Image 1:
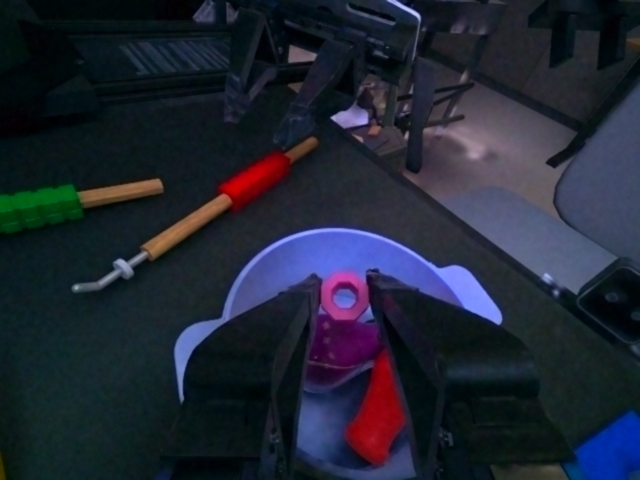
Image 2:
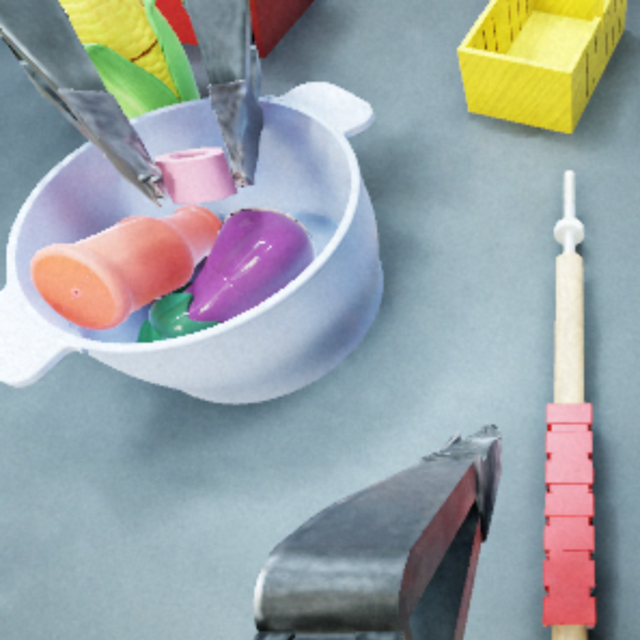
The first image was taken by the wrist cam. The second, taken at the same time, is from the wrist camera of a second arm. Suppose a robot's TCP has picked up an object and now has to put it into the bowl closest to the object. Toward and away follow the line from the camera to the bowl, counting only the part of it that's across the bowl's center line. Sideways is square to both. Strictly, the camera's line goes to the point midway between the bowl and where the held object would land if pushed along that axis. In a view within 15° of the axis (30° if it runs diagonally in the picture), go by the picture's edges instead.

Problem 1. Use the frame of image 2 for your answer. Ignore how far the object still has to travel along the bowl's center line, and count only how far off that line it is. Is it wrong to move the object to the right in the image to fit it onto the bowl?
Yes

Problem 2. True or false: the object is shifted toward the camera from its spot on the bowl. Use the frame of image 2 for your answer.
True

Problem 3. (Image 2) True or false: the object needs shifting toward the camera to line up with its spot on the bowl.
False

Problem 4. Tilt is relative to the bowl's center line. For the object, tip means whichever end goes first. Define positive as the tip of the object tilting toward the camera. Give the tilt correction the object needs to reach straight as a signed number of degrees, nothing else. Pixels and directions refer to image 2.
-23

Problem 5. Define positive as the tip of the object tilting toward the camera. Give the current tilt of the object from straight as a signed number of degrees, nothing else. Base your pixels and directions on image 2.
23
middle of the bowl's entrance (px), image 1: x=359, y=320
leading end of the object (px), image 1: x=344, y=300
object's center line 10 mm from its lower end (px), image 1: x=344, y=296
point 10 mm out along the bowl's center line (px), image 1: x=365, y=308
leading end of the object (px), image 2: x=206, y=195
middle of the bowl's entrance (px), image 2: x=189, y=206
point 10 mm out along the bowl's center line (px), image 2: x=170, y=184
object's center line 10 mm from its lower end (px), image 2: x=193, y=164
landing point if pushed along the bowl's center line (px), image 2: x=216, y=208
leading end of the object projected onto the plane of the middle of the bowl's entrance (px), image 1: x=341, y=307

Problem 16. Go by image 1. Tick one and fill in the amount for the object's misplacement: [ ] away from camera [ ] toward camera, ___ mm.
Away from camera, 2.1 mm

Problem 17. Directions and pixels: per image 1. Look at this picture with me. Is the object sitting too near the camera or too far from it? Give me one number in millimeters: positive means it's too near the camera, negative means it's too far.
-2.1 mm
